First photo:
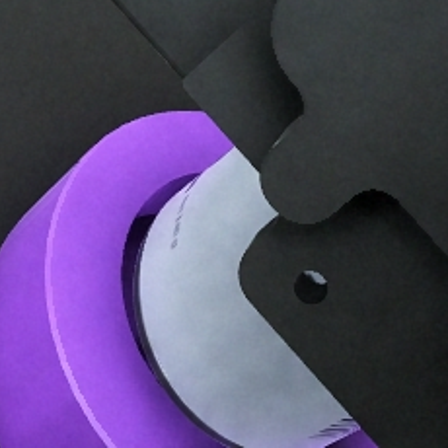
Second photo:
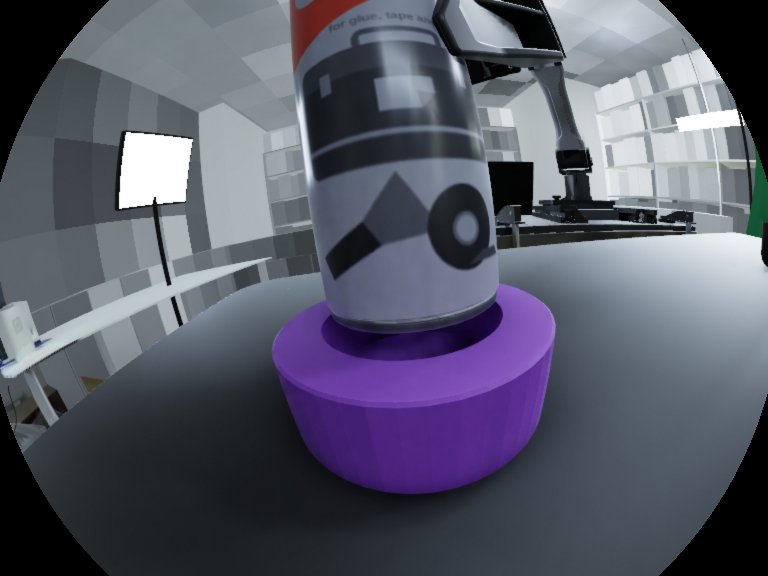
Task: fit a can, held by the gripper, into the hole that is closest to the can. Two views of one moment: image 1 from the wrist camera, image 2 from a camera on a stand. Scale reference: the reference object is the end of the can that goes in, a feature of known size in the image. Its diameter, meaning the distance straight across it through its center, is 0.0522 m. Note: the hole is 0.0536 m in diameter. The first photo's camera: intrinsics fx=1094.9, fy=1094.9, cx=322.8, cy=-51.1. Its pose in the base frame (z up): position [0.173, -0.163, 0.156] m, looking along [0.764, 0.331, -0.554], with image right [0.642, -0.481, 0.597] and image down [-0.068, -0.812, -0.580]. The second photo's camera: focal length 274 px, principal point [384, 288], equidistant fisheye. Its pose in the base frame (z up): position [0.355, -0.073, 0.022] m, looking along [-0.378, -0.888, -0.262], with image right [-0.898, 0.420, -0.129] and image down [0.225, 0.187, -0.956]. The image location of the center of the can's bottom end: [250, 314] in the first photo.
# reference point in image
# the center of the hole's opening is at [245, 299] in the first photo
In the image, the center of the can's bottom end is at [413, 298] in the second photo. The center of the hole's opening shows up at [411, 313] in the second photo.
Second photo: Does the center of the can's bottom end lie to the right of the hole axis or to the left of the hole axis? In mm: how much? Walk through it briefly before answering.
Leading end at [413, 298], hole at [411, 313]
Gap along the axis ≈ 3.0 mm
Pushed straight in, it lands at [414, 307]
Its miss has a component of 4.1 px right
Scale that way ≈ 3.28 px/mm
Offset = 4.1 / 3.28 = 1.2 mm
Answer: 1.2 mm right
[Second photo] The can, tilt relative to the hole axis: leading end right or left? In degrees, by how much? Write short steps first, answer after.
Leading end at [413, 298]
50 mm back along its center line: [390, 135]
If it were straight, that would be at [393, 134]
The difference has a component of 3.1 px left
At about 3.42 px/mm, that's 3.1 / 3.42 = 0.9 mm
Its rear end leans asin(0.9 / 50) = 1° that way, so its leading end points right
Answer: 1° right
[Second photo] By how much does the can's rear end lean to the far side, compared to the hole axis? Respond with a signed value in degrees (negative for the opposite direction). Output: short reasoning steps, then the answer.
If it were straight, the can would be seen about 72° from end-on
It's seen about 72° from end-on
Its rear end leans 72 - 72 = 0°
Answer: 0
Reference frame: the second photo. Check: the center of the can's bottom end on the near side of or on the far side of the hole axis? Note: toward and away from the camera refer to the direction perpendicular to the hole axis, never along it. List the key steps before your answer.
The second photo: leading end at [413, 298], hole at [411, 313]
The first photo: leading end at [250, 314], hole at [245, 299]
Let g be the gap along the axis, d the offset away from the second photo's camera, and s the offset to the right in the second photo
s ≈ 1.3 mm
In the second photo it looks 4.5 mm out along the axis: 0.93 g + 0.36 d = 4.5
In the first photo it looks 2.9 mm across the axis (down is positive): 0.79 d - 0.61 s = 2.9
Solving: g = 3.0 mm, d = 4.7 mm
Answer: Far side
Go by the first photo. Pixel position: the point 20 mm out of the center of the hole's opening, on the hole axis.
[307, 254]
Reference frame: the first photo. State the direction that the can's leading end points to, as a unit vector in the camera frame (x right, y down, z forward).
[-0.61, 0.57, 0.55]
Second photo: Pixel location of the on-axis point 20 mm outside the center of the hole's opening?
[403, 246]
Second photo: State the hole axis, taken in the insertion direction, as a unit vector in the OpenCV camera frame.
[0.13, 0.96, 0.26]
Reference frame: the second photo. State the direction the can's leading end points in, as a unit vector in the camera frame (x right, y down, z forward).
[0.15, 0.96, 0.25]
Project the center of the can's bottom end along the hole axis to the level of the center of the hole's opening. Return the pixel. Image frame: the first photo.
[241, 321]
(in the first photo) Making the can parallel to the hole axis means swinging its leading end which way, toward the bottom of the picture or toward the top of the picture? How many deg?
1° down
